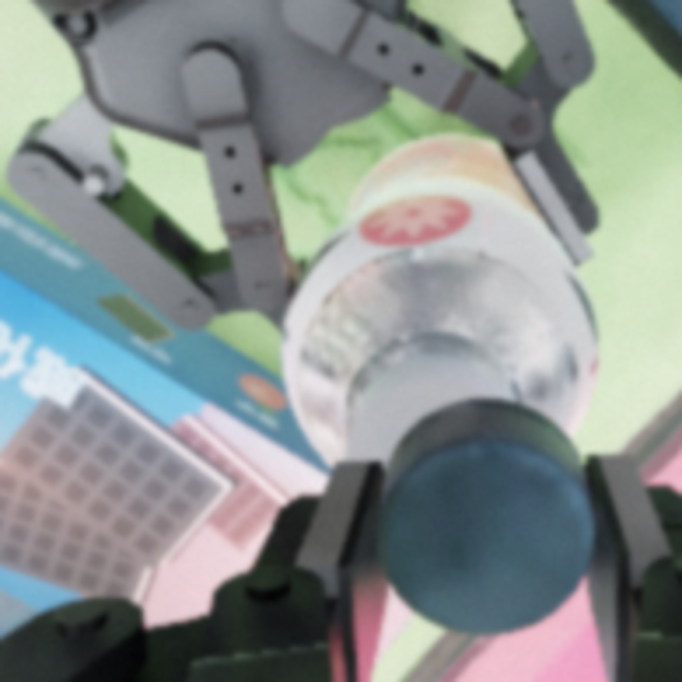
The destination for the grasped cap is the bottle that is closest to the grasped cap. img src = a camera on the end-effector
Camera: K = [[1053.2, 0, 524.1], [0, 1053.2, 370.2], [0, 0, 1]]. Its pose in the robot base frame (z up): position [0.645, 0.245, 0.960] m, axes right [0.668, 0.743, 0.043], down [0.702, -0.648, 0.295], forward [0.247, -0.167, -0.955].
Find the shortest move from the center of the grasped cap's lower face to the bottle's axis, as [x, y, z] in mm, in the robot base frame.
[-8.5, -4.0, 0.0]
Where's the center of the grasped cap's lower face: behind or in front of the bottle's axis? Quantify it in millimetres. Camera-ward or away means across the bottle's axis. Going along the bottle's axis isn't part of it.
Behind, 3.1 mm
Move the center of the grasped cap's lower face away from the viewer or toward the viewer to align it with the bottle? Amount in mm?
Toward, 3.1 mm
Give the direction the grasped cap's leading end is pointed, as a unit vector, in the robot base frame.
[0.00, 0.00, -1.00]
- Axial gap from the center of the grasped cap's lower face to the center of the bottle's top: 4.2 mm
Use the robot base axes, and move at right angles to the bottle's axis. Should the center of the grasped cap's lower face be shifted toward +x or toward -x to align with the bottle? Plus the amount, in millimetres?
-x, 8.5 mm
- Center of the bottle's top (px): (430, 462)
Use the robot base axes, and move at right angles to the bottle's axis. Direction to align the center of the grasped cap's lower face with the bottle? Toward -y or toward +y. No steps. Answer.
-y
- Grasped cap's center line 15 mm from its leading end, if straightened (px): (486, 536)
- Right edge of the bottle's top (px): (515, 465)
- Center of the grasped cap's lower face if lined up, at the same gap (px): (429, 472)
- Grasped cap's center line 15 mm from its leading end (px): (485, 536)
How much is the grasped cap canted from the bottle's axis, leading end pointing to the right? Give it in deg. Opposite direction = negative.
0
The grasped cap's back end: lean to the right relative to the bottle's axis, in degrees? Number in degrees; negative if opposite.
0
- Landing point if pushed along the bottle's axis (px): (485, 482)
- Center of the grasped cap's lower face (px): (485, 493)
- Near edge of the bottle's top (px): (433, 380)
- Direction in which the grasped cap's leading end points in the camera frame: [-0.04, -0.29, 0.95]
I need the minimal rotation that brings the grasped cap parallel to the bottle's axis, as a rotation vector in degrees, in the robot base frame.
[0, 0, 0]
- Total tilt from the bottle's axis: 0°
